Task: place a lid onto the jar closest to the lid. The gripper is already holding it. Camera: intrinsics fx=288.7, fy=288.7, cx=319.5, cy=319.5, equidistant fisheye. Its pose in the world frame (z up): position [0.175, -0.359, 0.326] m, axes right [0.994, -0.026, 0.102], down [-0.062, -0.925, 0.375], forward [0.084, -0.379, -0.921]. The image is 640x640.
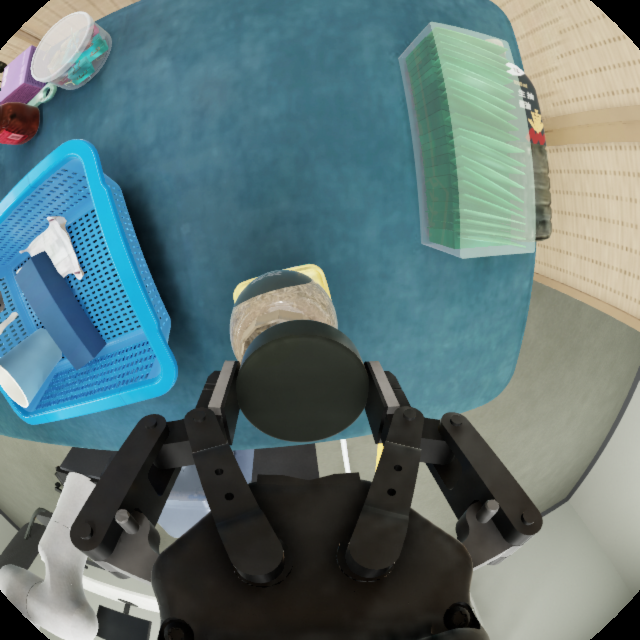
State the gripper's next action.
Shift the lid 10.5 mm to the left and 8.1 mm away from the viewer. Then push it straight on.

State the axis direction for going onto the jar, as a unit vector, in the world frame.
[0.00, 0.00, -1.00]

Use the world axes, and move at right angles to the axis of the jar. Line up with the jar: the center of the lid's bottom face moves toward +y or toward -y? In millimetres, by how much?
7.6 mm -y

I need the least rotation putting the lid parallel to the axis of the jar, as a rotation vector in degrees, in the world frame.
[-1, 1, 0]

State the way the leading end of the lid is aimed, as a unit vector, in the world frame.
[0.02, 0.01, -1.00]

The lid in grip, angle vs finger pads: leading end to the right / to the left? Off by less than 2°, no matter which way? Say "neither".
neither

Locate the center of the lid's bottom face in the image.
(301,374)

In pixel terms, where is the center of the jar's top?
(282,361)

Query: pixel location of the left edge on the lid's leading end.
(241,374)

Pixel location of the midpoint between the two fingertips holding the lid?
(302,378)

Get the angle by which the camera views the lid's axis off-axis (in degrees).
34

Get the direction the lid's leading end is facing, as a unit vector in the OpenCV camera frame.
[-0.08, -0.39, 0.92]

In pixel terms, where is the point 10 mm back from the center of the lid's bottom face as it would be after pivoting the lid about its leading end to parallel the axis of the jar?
(302,385)

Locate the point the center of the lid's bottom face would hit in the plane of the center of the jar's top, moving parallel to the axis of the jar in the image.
(299,349)
